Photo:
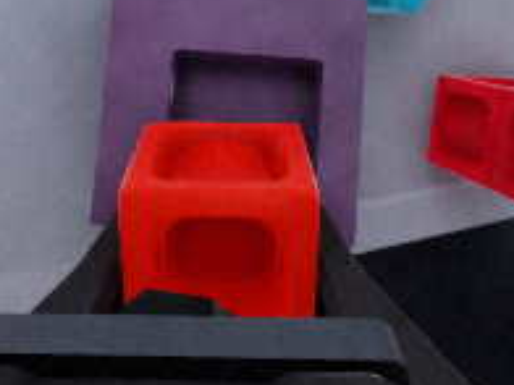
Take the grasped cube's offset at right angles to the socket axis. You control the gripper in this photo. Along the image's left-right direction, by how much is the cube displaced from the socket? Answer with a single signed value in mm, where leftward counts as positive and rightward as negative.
+6 mm

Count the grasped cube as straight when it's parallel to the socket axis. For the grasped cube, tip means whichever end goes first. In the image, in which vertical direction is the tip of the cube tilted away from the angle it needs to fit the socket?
Up

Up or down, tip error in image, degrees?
Up 26°

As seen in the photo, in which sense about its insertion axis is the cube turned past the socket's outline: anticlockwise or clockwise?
anticlockwise

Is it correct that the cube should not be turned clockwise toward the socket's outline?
No

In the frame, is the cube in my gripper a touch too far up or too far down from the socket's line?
down

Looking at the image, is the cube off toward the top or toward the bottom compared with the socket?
It's off toward the bottom of the image.
